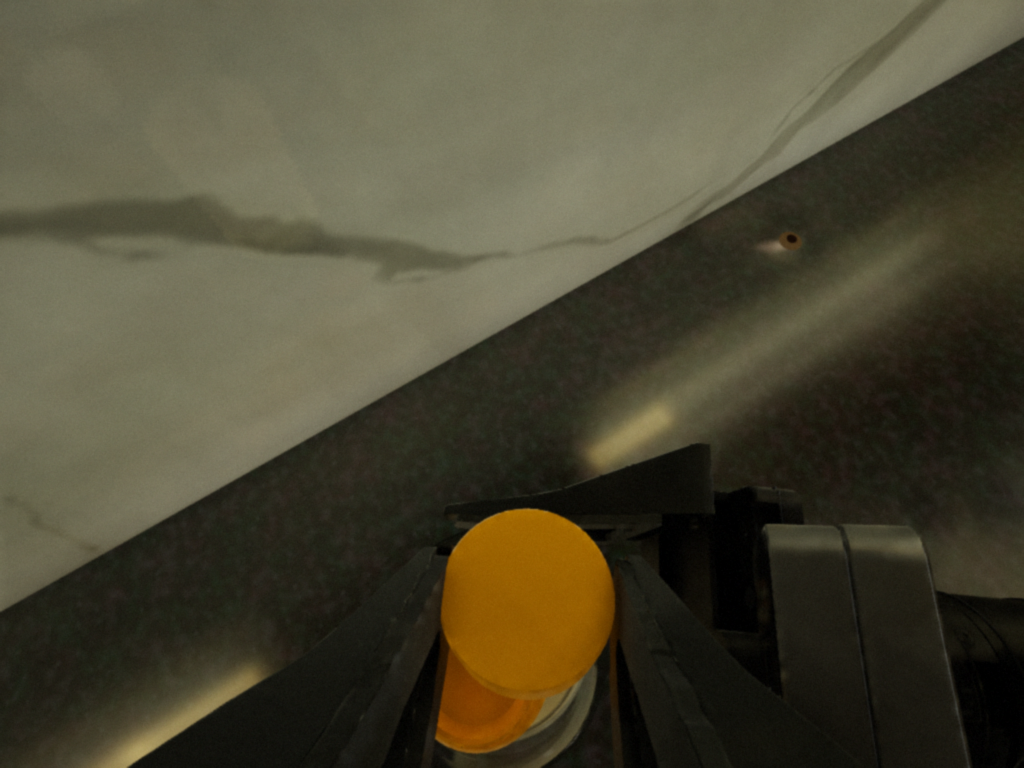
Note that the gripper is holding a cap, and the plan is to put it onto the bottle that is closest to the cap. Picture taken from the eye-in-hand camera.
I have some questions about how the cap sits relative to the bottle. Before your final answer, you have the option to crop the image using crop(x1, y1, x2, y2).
crop(290, 348, 710, 768)
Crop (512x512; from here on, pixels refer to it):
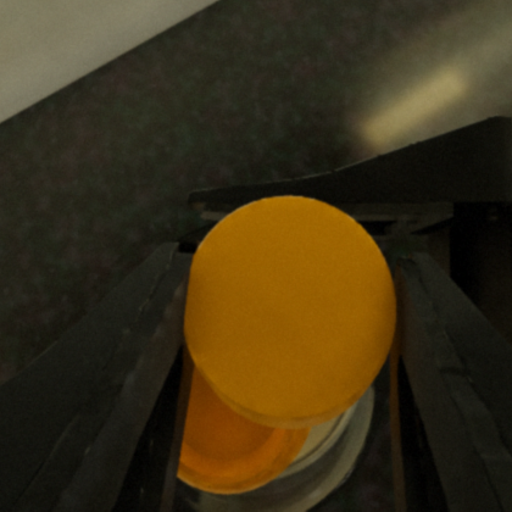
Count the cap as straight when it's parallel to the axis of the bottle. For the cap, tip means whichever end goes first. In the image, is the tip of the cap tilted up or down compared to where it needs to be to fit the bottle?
down
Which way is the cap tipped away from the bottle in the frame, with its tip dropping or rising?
dropping
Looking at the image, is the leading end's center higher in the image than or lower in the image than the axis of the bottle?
Higher
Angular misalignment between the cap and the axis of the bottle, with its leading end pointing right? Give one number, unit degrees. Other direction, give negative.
1
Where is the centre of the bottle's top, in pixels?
(223, 397)
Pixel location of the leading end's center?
(288, 315)
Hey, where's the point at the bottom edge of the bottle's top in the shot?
(221, 489)
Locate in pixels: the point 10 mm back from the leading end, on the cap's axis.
(288, 301)
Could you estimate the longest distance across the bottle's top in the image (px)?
175 px
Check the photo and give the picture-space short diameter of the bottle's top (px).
153 px
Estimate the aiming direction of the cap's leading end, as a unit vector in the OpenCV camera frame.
[0.03, 0.54, 0.84]
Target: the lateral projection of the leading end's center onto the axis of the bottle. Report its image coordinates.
(216, 409)
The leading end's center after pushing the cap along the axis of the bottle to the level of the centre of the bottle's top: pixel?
(287, 316)
